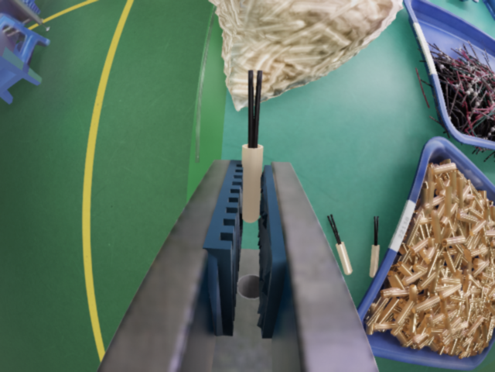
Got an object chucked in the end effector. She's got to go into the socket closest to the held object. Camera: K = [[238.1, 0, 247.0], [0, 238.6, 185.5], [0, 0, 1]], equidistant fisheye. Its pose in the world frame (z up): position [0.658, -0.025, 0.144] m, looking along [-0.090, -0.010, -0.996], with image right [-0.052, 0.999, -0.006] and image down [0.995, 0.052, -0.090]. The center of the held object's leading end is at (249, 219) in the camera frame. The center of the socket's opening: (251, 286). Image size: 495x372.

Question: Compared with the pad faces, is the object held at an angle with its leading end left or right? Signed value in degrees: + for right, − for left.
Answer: 0

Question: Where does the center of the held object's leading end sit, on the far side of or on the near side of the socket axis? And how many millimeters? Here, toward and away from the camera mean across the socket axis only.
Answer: far side, 2.2 mm

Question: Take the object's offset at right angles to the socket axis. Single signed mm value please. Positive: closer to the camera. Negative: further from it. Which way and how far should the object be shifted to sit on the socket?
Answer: 2.2

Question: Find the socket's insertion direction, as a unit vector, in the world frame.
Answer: [0.82, 0.00, -0.57]

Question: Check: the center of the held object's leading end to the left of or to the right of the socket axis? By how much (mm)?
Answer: left, 2.3 mm

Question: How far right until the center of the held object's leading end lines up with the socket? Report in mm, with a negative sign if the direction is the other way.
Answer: 2.3

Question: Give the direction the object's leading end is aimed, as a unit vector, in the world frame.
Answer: [0.88, 0.02, -0.47]

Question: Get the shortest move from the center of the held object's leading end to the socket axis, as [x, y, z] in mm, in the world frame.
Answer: [1.3, 2.3, 1.9]

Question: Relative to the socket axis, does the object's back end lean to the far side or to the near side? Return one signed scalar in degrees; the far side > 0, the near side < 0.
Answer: 6
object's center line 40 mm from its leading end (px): (254, 83)
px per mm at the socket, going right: 2.6
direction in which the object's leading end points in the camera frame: [-0.03, 0.92, 0.39]
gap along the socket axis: 31.2 mm
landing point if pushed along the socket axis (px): (246, 281)
